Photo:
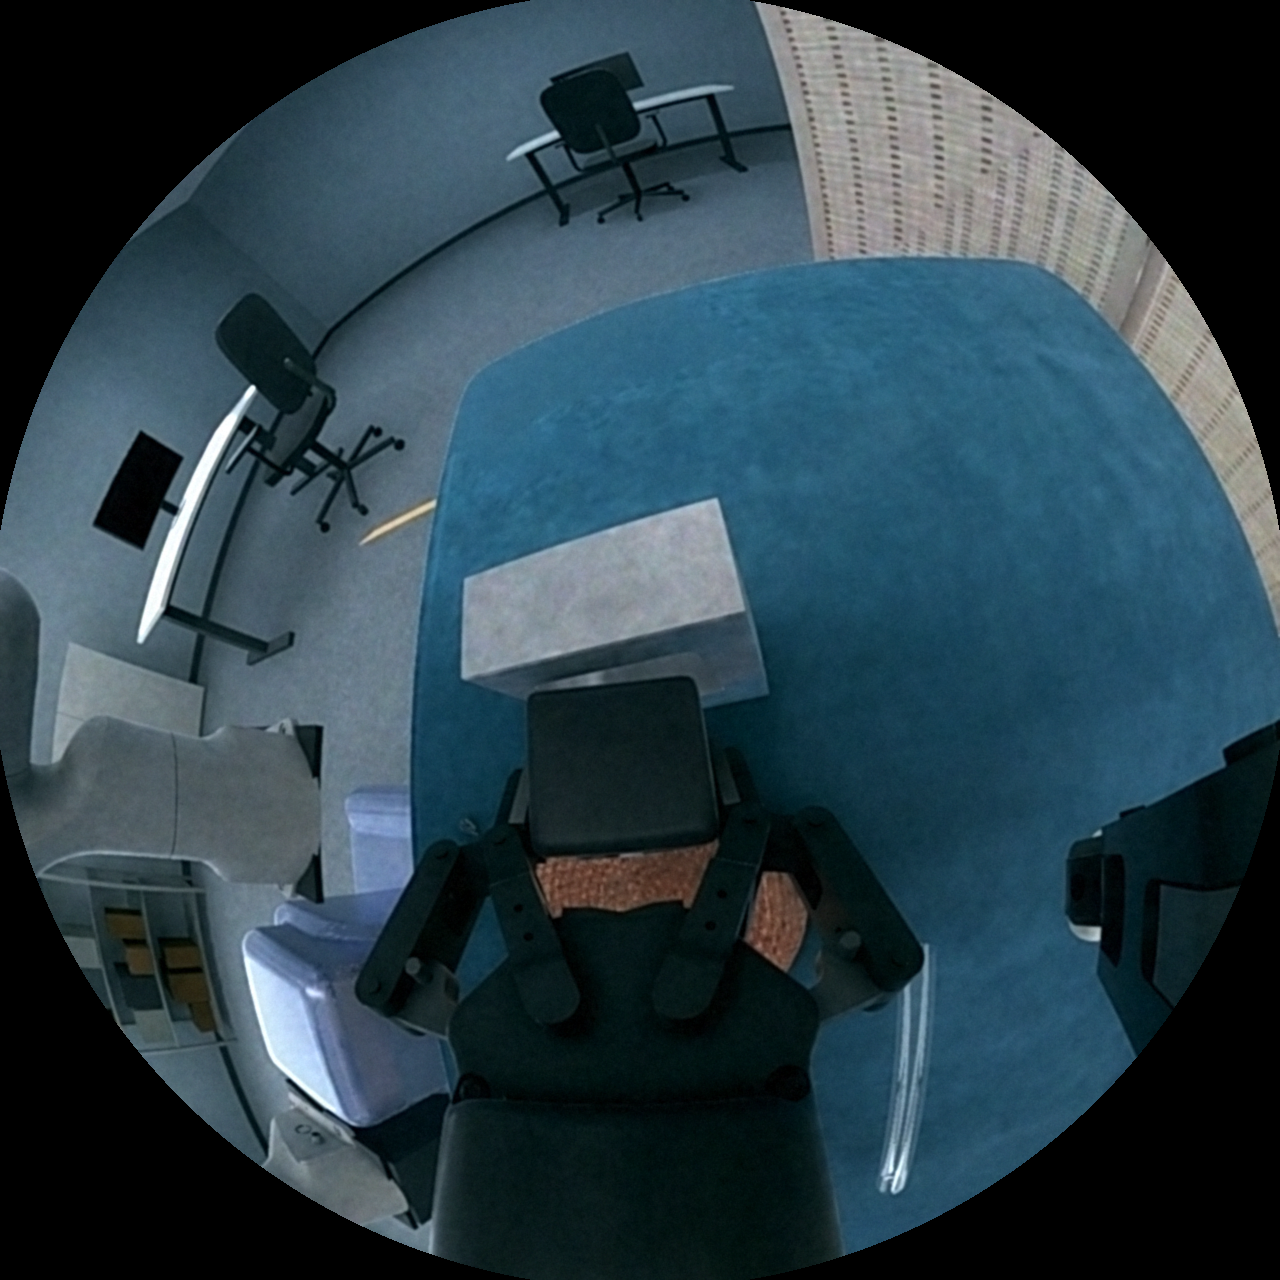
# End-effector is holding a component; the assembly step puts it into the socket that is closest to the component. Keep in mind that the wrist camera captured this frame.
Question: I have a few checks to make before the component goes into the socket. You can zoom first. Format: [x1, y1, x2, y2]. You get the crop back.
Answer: [420, 510, 820, 910]
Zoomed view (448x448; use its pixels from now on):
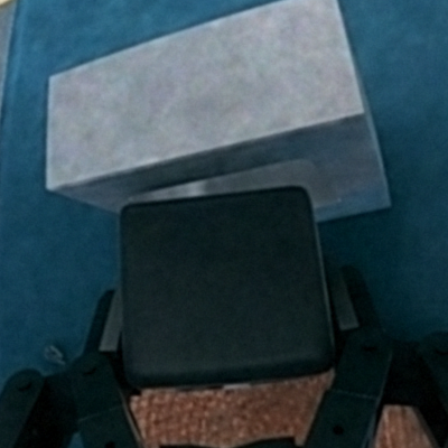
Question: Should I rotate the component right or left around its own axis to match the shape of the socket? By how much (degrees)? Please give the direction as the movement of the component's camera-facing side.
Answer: Left, 16 degrees
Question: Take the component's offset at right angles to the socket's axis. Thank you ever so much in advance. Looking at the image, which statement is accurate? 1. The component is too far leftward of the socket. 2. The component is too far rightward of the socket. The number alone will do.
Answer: 1
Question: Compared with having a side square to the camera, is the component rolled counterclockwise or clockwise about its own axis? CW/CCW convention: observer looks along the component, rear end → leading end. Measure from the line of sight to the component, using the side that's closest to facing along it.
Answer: Counterclockwise
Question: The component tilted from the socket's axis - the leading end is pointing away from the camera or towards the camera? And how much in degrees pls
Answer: Away, 7 degrees
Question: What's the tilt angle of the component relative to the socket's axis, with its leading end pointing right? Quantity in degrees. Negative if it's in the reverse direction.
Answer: 0
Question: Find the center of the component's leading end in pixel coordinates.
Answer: x=222, y=222
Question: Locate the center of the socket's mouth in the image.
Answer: x=246, y=201
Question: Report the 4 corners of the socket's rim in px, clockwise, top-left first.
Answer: x=121, y=197, x=307, y=156, x=343, y=202, x=207, y=228
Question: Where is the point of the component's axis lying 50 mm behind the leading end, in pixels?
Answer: x=239, y=367
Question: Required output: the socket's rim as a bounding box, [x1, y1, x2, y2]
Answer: [121, 156, 343, 228]
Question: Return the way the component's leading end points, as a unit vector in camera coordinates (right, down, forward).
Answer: [-0.12, -0.89, 0.45]
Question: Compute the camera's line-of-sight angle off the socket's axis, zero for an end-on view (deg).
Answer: 76 degrees
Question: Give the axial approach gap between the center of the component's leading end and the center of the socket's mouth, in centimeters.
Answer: 0.6 cm
